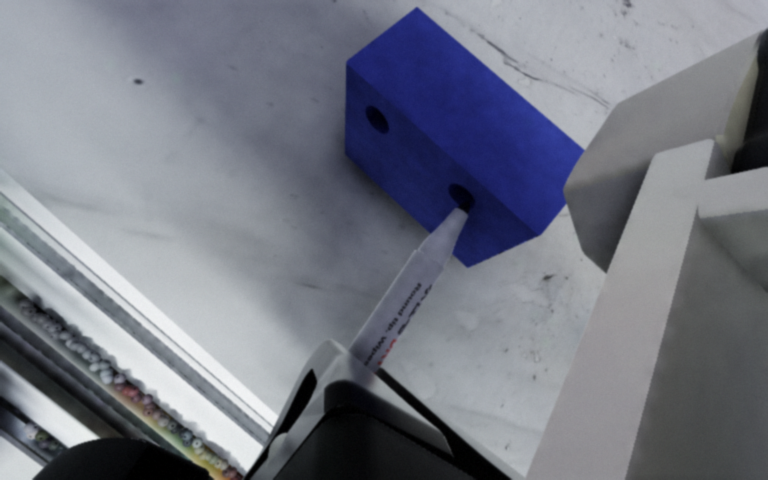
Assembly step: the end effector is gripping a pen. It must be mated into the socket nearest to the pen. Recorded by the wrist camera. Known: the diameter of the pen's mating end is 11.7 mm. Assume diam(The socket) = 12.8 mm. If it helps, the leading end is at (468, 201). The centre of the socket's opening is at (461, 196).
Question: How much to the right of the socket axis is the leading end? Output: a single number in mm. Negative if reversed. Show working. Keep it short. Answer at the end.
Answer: Leading end at (468, 201), socket at (461, 196)
Gap along the axis ≈ 0.0 mm
Pushed straight in, it lands at (468, 201)
Its miss has a component of 8.8 px to the right
Scale that way ≈ 2.61 px/mm
Offset = 8.8 / 2.61 = 3.4 mm
Answer: 3.4
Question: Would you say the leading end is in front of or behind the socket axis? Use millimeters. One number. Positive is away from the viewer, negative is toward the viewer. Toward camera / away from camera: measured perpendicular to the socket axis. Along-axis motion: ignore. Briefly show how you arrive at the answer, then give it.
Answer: Leading end at (468, 201), socket at (461, 196)
Gap along the axis ≈ 0.0 mm
Pushed straight in, it lands at (468, 201)
Its miss has a component of 1.2 px toward the viewer
Scale that way ≈ 1.32 px/mm
Offset = 1.2 / 1.32 = 0.9 mm
Answer: -0.9
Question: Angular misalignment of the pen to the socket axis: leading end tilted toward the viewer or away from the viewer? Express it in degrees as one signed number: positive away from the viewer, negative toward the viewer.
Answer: -10
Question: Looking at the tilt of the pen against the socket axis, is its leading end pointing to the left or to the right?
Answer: Left
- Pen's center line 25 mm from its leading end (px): (432, 255)
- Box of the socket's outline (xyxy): [448, 183, 475, 208]
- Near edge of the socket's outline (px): (467, 189)
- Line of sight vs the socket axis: 61 deg
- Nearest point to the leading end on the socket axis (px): (461, 196)
